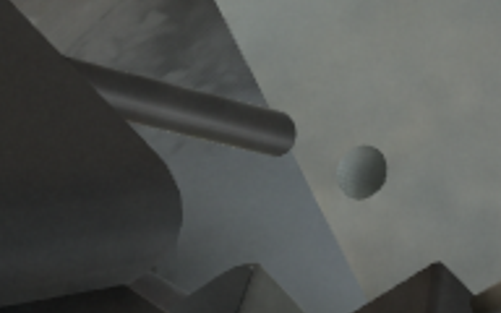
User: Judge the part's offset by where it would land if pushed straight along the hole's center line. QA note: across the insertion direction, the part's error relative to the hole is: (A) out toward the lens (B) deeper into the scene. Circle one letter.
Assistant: B
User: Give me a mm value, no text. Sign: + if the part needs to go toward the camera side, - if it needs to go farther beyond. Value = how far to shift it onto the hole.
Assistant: 2
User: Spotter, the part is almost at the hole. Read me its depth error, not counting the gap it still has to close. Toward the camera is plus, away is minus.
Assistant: -2 mm
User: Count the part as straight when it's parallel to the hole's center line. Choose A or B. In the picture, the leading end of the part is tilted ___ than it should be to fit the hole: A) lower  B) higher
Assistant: B
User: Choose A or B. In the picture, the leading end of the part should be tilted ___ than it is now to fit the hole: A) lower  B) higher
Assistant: A
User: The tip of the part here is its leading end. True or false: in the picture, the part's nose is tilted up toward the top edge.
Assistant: True
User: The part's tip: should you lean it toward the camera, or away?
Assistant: toward
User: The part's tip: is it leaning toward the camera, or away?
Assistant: away
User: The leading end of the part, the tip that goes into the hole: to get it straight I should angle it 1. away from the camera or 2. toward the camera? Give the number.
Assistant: 2
